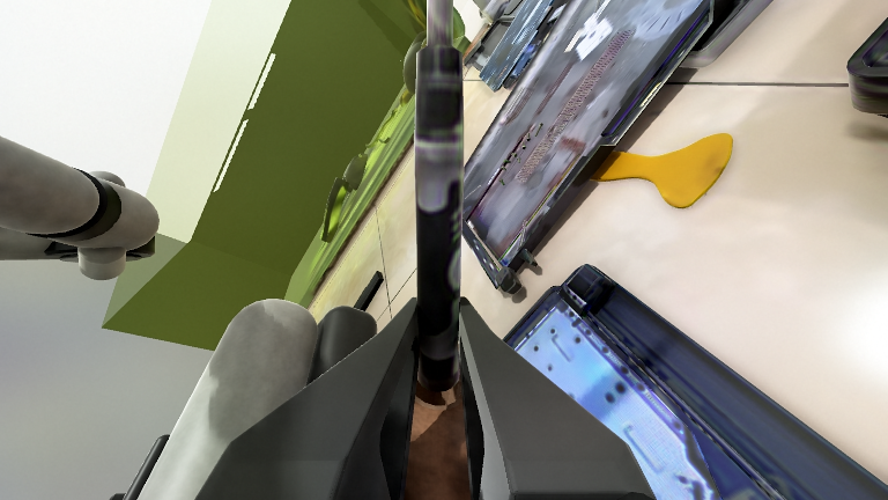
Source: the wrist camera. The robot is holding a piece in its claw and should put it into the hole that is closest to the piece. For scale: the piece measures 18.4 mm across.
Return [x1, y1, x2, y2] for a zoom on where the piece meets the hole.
[350, 190, 590, 430]
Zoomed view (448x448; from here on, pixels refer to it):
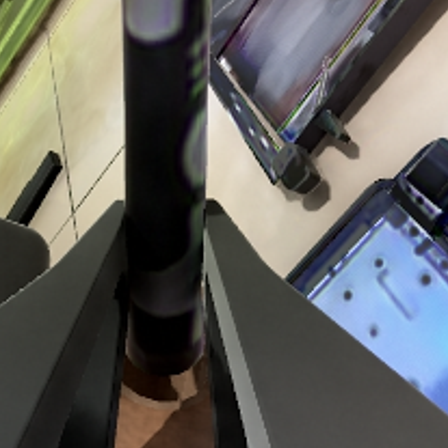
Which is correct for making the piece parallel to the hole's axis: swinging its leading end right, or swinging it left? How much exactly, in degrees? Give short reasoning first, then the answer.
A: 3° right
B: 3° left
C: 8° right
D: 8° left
Leading end at (164, 346)
50 mm back along its center line: (165, 162)
If it were straight, that would be at (204, 150)
The difference has a component of 35.1 px left
At about 4.98 px/mm, that's 35.1 / 4.98 = 7.0 mm
Its rear end leans asin(7.0 / 50) = 8° that way, so its leading end points right
Answer: D
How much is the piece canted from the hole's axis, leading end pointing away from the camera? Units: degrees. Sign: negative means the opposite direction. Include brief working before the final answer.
If it were straight, the piece would be seen about 50° from end-on
It's seen about 41° from end-on
Its rear end leans 50 - 41 = 9° toward the camera, so its leading end points away from the camera
Answer: +9
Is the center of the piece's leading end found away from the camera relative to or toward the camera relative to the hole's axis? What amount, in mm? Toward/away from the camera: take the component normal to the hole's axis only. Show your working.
Leading end at (164, 346), hole at (160, 363)
Gap along the axis ≈ 8.2 mm
Pushed straight in, it lands at (159, 374)
Its miss has a component of 11.5 px toward the camera
Scale that way ≈ 3.07 px/mm
Offset = 11.5 / 3.07 = 3.7 mm
Answer: 3.7 mm toward
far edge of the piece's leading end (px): (170, 316)
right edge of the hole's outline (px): (208, 374)
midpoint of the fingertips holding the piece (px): (166, 221)
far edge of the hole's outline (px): (167, 331)
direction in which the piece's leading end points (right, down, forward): [-0.01, 0.91, 0.42]
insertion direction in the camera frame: [-0.17, 0.94, 0.28]
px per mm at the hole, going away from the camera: 3.0
